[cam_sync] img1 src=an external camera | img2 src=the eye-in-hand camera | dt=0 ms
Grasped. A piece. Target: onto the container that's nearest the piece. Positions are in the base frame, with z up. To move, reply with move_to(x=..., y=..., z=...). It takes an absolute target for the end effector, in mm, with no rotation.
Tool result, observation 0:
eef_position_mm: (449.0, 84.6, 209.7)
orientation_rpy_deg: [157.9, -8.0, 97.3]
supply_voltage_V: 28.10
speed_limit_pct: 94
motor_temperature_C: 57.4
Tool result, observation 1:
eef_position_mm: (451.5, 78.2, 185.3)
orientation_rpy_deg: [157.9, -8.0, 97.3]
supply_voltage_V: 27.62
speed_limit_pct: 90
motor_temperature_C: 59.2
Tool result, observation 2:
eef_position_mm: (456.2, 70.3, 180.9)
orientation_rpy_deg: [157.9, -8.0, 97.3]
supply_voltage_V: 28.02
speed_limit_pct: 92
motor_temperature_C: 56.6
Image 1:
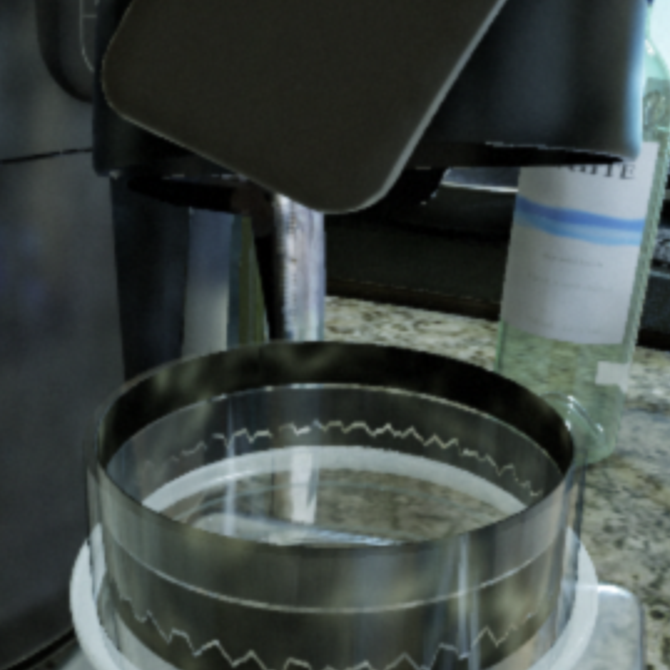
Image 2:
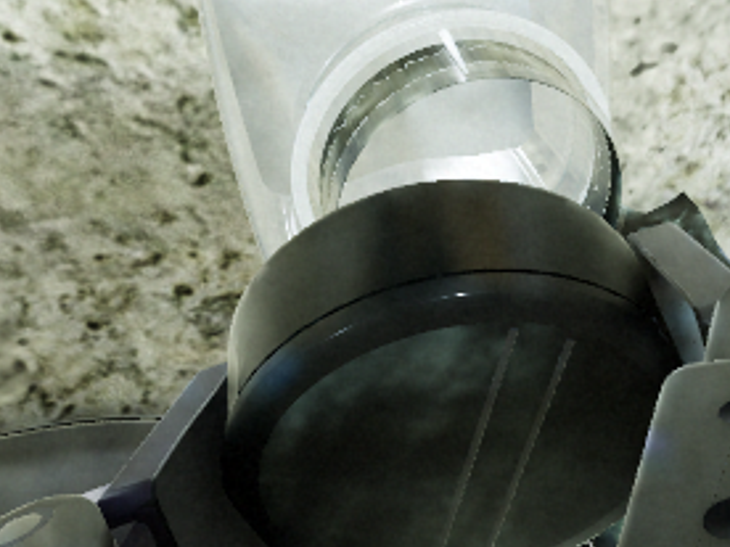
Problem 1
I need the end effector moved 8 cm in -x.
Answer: move_to(x=376.2, y=70.3, z=180.9)

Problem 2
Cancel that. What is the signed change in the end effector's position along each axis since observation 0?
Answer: (7.2, -14.3, -28.8)

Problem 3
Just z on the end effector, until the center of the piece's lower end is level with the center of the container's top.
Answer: move_to(x=456.2, y=70.3, z=157.9)

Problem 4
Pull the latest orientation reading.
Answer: [157.9, -8.0, 97.3]
